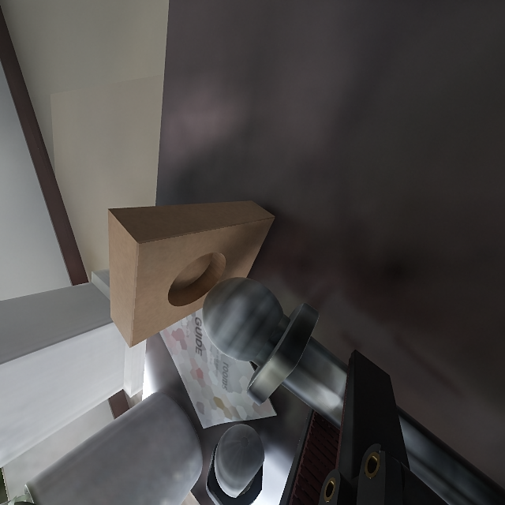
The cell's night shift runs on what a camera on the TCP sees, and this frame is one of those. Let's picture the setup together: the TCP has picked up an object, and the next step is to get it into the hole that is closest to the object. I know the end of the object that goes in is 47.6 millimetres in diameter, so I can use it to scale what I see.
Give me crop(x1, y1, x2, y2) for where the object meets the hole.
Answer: crop(130, 200, 420, 490)
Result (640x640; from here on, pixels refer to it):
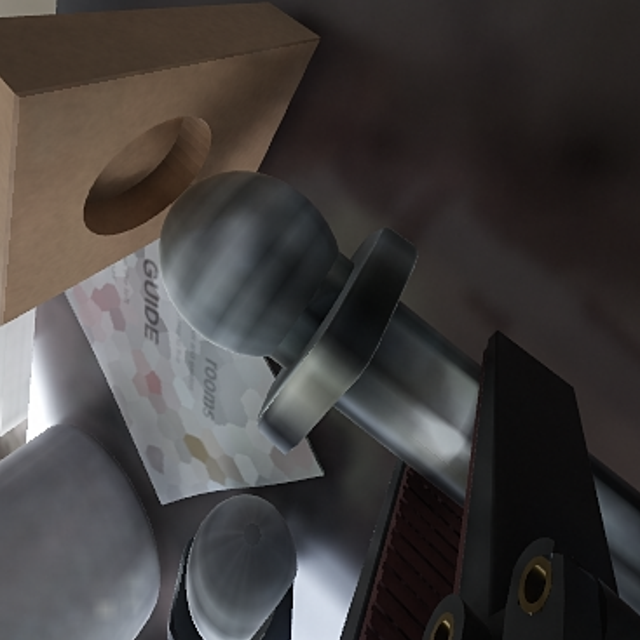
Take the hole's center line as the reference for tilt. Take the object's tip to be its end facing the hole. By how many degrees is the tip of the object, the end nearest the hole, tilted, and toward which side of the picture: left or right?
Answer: 7° to the left
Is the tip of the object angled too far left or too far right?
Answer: Too far left
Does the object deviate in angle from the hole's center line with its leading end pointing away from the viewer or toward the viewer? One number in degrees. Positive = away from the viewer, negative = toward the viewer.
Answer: -7
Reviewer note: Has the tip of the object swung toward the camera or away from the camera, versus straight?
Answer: The tip has swung 7° toward the camera.
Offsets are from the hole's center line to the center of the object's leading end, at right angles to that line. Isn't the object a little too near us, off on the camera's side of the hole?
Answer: No
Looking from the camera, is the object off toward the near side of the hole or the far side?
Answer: Far side
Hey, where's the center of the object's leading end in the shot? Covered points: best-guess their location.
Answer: (179, 201)
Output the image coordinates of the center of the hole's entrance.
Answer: (153, 177)
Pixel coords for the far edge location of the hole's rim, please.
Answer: (175, 199)
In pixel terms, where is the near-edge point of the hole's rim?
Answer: (124, 147)
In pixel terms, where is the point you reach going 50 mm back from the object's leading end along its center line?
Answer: (297, 295)
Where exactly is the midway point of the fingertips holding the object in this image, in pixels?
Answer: (484, 410)
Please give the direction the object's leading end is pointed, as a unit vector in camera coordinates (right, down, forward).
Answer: [-0.80, -0.55, 0.25]
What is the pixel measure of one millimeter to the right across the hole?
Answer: 3.1
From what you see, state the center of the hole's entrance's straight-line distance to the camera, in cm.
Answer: 15.4 cm
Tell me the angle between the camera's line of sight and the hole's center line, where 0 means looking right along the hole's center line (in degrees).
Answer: 62 degrees
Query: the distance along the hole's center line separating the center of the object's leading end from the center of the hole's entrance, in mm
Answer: 9.1 mm
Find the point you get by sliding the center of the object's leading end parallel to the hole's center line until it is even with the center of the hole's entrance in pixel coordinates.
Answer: (163, 185)
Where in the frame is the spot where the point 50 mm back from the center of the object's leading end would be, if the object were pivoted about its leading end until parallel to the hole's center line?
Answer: (284, 310)
